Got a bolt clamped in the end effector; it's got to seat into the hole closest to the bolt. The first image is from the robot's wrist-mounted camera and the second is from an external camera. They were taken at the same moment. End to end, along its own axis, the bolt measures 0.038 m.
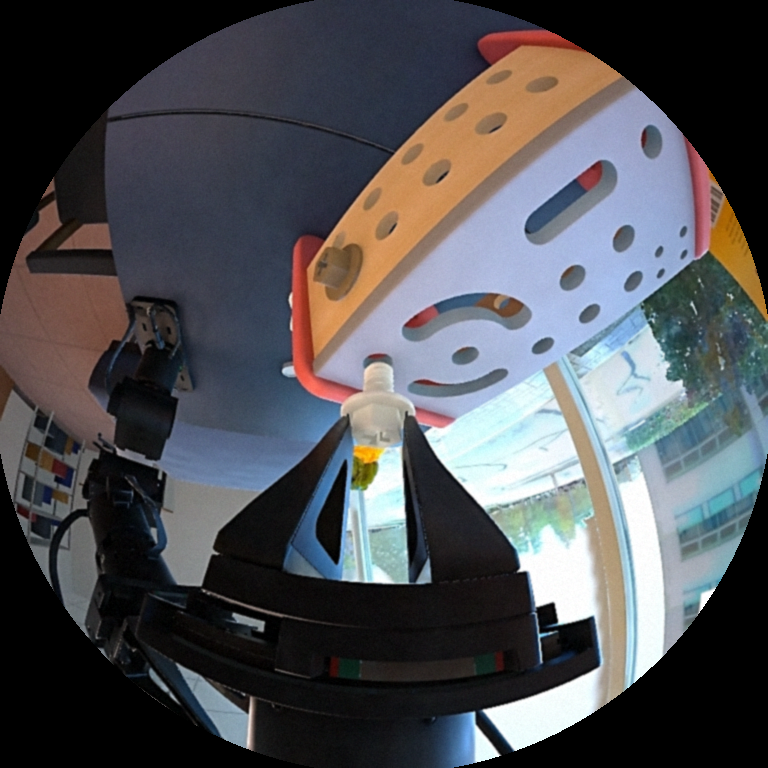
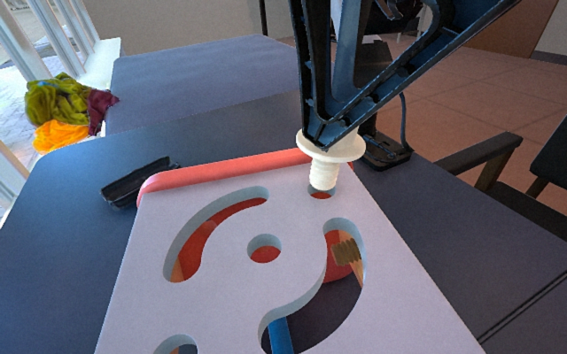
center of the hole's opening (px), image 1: x=377, y=363
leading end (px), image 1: x=379, y=368
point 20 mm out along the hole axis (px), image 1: x=381, y=397
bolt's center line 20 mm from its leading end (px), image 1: x=378, y=402
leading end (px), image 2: x=321, y=184
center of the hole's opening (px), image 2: x=321, y=189
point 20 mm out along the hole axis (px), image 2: x=322, y=159
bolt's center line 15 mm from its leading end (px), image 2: x=326, y=161
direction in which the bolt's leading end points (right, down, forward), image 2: [-0.07, 0.79, 0.60]
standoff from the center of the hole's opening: 4.0 mm
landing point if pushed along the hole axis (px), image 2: x=321, y=190
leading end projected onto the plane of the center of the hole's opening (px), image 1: x=378, y=362
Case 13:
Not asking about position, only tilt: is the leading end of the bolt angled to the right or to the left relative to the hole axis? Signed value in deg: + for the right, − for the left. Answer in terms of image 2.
-8
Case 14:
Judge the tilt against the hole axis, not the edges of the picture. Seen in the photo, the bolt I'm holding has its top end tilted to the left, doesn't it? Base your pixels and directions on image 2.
No
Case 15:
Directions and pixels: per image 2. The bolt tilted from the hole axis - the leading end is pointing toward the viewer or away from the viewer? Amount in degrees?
3° toward
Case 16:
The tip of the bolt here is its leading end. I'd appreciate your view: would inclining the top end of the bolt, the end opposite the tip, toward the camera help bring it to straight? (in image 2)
Yes
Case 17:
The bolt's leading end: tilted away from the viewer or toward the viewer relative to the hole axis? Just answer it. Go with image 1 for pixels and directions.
away
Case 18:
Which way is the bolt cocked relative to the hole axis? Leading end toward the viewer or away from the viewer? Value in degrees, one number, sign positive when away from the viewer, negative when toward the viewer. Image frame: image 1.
6
